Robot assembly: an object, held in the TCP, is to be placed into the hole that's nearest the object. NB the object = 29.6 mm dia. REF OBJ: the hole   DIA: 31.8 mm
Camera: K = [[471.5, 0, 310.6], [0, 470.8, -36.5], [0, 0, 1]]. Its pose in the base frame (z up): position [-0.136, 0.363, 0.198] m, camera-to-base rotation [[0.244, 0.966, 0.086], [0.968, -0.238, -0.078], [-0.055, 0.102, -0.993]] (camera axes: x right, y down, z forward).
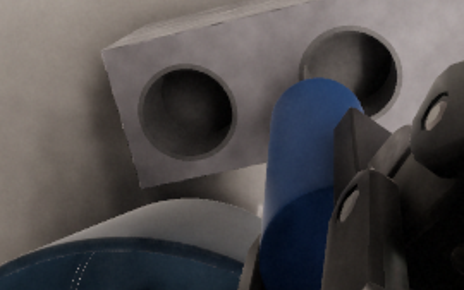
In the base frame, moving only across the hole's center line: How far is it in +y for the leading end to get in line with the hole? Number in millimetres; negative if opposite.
+12.9
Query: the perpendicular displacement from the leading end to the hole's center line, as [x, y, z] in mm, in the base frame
[-7.8, 12.9, 0.0]
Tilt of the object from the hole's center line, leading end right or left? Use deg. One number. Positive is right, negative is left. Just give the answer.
-5.8
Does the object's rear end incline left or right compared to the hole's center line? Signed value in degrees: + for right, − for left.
+5.8
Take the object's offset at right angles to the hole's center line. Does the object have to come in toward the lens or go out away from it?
in
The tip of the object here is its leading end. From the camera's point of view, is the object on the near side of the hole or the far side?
The far side.
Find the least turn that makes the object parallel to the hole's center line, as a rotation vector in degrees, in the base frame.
[6, -1, 0]
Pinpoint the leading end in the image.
(317, 122)
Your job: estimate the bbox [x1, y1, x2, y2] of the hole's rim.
[303, 30, 397, 121]
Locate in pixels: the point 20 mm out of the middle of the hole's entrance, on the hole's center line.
(352, 99)
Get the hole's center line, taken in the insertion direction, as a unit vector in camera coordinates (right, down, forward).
[0.05, -0.10, 0.99]
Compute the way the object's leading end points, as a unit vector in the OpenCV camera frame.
[-0.05, -0.10, 0.99]
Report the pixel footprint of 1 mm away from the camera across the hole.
2.8
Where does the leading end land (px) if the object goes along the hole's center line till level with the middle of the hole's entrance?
(319, 105)
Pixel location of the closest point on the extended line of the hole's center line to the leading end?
(351, 90)
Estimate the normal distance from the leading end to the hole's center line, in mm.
15.1 mm
